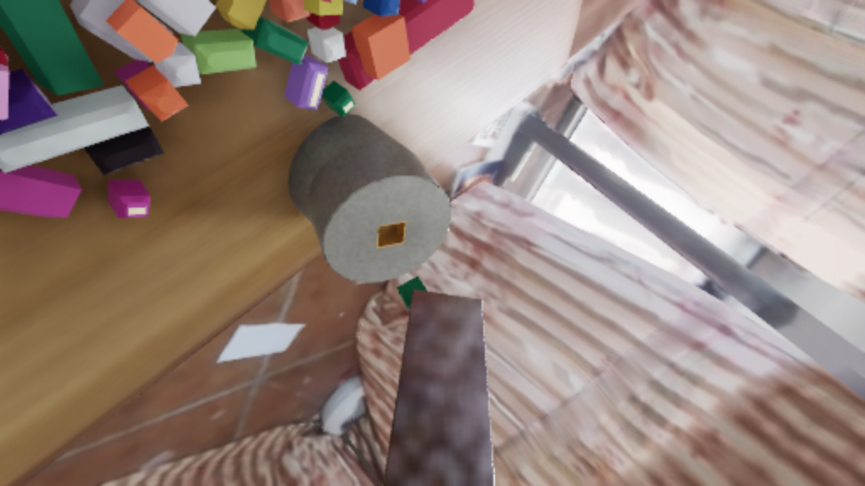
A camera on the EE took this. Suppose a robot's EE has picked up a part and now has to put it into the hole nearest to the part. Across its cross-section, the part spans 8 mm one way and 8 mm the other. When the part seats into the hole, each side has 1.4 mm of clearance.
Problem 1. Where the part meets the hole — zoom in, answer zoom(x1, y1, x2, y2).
zoom(300, 170, 470, 340)
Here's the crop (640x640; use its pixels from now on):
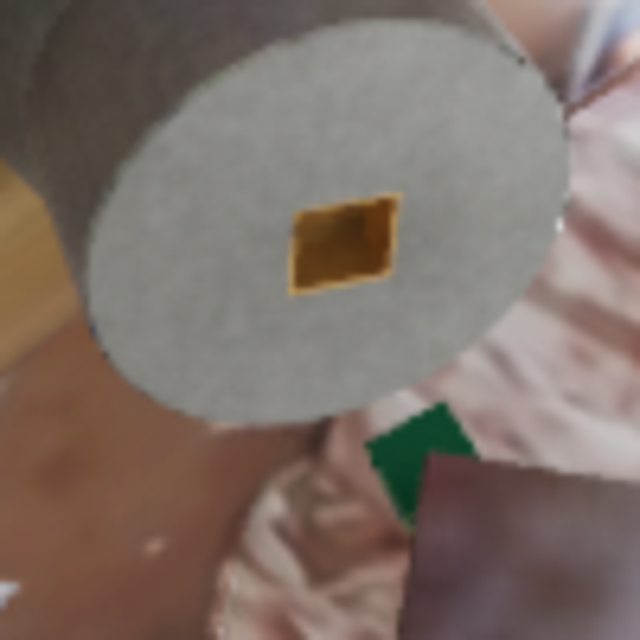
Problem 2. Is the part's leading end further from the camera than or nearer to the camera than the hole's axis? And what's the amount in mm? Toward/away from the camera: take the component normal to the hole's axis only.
nearer, 6.5 mm
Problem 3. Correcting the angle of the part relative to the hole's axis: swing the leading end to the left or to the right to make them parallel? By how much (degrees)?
Hard to tell from this view: somewhere between 1.0° left and 27.0° right. A closer look or another angle would help.
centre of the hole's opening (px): (343, 244)
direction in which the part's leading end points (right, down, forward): [-0.47, -0.61, 0.64]
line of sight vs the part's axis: 53.7°
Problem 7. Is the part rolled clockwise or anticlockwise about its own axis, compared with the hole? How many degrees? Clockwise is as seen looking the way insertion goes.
Hard to tell from this view: probably between 15.0° anticlockwise and 44.0° anticlockwise. A closer look or another angle would help.
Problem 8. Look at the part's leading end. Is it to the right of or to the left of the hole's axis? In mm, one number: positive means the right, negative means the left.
-3.3
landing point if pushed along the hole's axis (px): (294, 220)
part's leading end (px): (413, 447)
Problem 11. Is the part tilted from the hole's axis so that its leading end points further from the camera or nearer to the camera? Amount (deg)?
Unclear from this view: probably between 14.0° nearer and 14.0° further. I'd look again from closer, or from another side.
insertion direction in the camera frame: [-0.42, -0.64, 0.64]
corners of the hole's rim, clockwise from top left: (297, 214), (395, 196), (386, 272), (293, 291)
